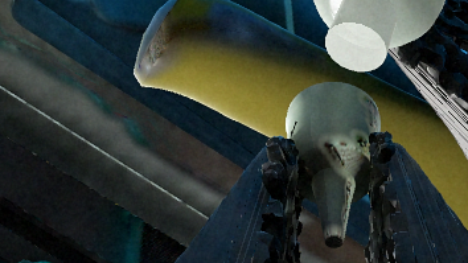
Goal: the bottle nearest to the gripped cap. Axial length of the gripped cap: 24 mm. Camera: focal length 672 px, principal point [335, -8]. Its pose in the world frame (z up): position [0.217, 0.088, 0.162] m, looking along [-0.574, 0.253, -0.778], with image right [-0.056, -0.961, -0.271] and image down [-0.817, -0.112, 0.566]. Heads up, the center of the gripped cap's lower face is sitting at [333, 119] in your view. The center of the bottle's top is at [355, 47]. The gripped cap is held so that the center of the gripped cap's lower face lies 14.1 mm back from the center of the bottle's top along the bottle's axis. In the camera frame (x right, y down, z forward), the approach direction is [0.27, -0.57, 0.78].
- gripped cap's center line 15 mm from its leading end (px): [333, 190]
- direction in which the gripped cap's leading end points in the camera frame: [0.00, -0.48, 0.88]
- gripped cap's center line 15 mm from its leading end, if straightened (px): [304, 196]
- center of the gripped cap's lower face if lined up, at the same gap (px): [332, 105]
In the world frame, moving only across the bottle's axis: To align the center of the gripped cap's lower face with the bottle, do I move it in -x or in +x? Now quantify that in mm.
3 mm +x
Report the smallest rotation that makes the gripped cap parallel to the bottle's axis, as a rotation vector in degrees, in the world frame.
[-16, -6, 0]
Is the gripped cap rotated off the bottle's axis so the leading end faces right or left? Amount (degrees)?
13.3° left
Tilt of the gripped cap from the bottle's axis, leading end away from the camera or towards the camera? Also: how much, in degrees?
11.3° away
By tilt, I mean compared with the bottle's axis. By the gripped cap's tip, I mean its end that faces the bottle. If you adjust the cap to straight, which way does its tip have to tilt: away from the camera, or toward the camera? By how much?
Toward the camera, 11.3 degrees
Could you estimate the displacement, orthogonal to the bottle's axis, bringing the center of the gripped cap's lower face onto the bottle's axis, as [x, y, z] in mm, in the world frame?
[3.2, -0.1, 0.0]
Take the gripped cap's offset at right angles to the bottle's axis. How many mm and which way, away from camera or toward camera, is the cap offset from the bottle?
3 mm away from the camera.
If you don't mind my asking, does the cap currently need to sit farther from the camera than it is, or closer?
closer
